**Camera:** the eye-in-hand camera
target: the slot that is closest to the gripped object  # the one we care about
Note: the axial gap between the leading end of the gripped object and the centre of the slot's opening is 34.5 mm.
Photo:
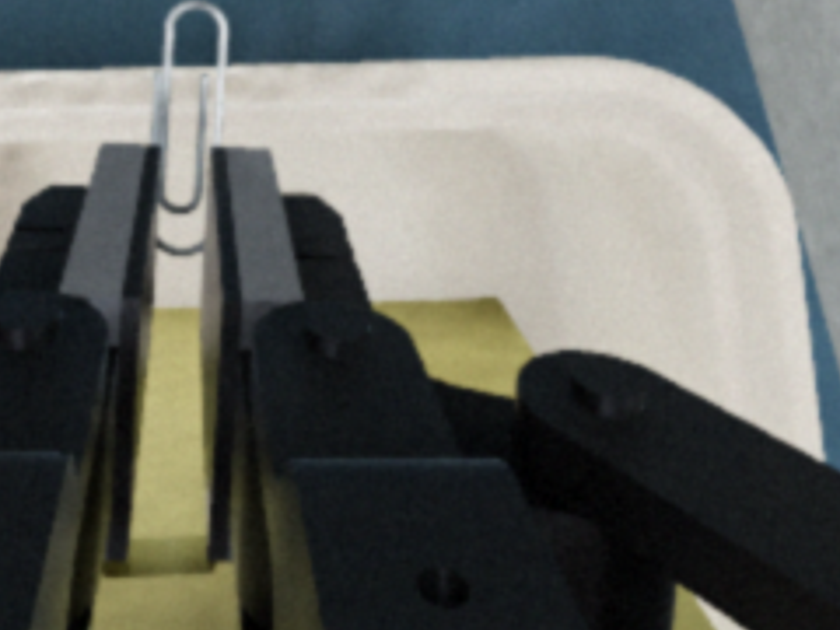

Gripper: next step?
Swing the gripped object's back end 4 deg to the left and 7 deg away from the viewer, pivoting on its leading end. Turn it 6 deg anticlockwise, as seen from its back end. Move the gripped object 2.6 mm to the left. Then push it straight in.

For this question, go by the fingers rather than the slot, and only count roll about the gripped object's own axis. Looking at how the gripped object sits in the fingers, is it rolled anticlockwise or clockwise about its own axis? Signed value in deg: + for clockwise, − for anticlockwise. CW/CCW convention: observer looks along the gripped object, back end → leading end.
+5
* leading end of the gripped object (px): x=179, y=256
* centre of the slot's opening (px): x=158, y=556
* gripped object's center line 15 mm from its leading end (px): x=186, y=130
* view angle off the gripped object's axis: 61 deg
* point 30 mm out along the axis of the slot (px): x=156, y=294
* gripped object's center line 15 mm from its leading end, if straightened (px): x=178, y=124
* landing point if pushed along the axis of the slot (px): x=181, y=558
